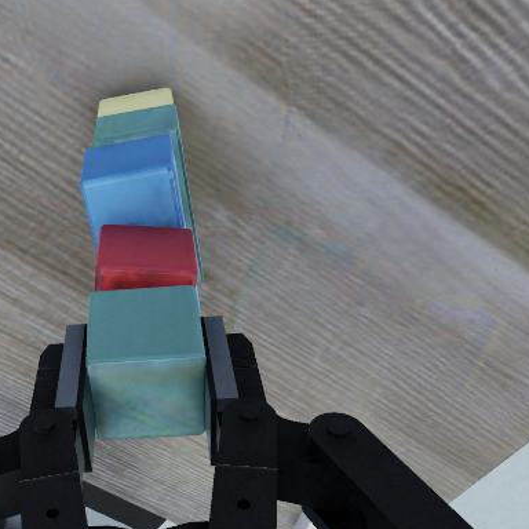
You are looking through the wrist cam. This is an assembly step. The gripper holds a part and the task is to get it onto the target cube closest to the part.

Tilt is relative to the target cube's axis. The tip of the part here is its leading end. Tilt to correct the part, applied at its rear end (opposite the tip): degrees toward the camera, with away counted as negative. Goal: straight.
9°
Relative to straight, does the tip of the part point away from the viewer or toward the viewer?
toward
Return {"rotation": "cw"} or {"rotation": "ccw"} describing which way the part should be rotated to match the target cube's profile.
{"rotation": "cw"}
